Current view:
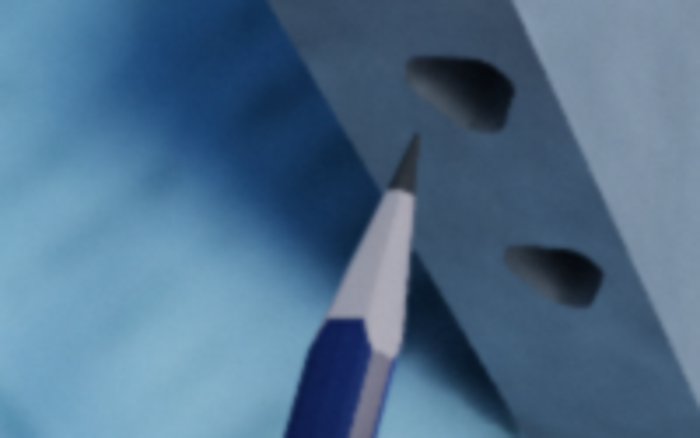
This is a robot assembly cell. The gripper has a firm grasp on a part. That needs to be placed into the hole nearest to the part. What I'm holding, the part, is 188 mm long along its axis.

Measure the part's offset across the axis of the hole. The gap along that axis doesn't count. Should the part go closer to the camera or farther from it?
Closer

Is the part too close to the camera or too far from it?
Too far

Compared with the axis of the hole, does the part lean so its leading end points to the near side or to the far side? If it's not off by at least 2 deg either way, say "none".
none

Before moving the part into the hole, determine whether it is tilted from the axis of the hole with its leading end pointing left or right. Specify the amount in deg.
left, 8 deg

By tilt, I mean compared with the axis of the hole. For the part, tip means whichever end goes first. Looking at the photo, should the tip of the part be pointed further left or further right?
It should be pointed further right.
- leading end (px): (417, 134)
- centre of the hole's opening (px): (462, 91)
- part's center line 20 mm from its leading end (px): (357, 354)
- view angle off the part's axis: 59 deg
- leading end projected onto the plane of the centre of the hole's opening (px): (435, 93)
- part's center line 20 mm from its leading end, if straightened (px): (323, 340)
